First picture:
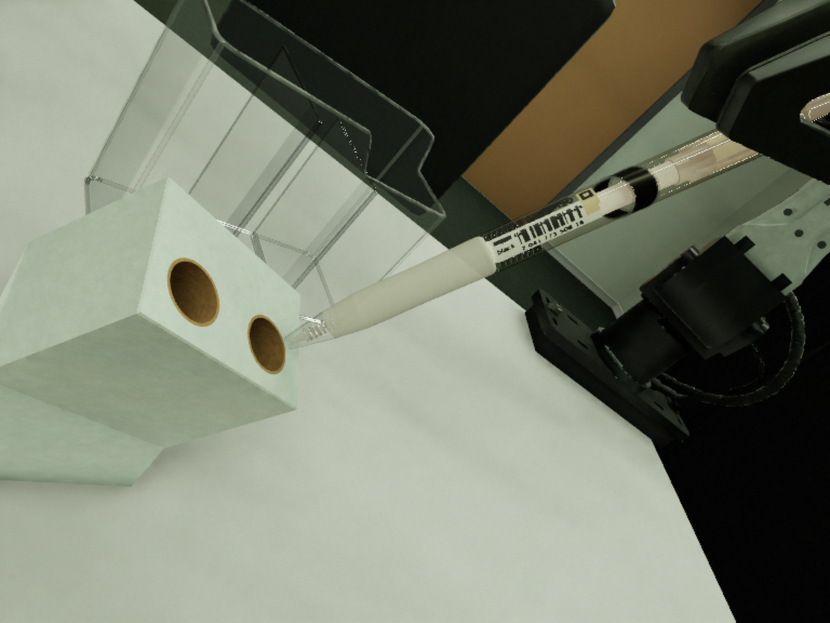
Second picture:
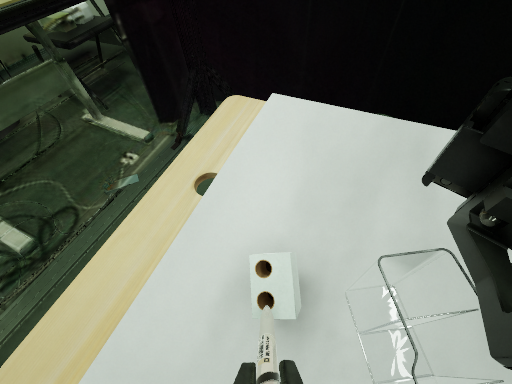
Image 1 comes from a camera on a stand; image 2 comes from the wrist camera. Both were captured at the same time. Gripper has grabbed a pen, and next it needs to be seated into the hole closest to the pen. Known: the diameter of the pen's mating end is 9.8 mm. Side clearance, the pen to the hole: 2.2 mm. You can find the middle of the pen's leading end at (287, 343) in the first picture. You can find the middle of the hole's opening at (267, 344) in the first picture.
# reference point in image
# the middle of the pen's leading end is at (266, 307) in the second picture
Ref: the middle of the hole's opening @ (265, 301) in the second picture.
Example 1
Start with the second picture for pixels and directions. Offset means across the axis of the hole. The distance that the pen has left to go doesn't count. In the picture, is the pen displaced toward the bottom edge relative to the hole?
Yes

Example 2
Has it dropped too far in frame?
Yes

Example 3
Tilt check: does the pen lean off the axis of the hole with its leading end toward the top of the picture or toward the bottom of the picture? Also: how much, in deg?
Up, 6.6°

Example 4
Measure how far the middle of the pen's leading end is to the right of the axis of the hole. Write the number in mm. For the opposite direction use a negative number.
2

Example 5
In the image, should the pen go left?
Yes

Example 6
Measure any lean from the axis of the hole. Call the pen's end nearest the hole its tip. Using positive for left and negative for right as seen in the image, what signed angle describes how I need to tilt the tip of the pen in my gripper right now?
-12.9°

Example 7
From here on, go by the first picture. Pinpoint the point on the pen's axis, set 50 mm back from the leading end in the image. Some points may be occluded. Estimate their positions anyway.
(464, 264)

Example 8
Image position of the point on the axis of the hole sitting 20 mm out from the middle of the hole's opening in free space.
(336, 321)

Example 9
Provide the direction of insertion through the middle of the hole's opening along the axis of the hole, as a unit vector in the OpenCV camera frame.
[-0.91, 0.30, 0.29]

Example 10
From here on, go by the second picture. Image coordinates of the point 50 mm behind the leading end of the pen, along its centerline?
(267, 337)

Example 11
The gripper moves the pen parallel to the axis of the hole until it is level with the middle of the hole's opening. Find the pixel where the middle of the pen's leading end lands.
(267, 306)

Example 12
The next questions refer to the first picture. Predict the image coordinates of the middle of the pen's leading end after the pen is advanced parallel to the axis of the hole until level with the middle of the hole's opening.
(278, 346)

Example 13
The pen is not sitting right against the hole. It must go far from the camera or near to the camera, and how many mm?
Near to the camera, by 4 mm.
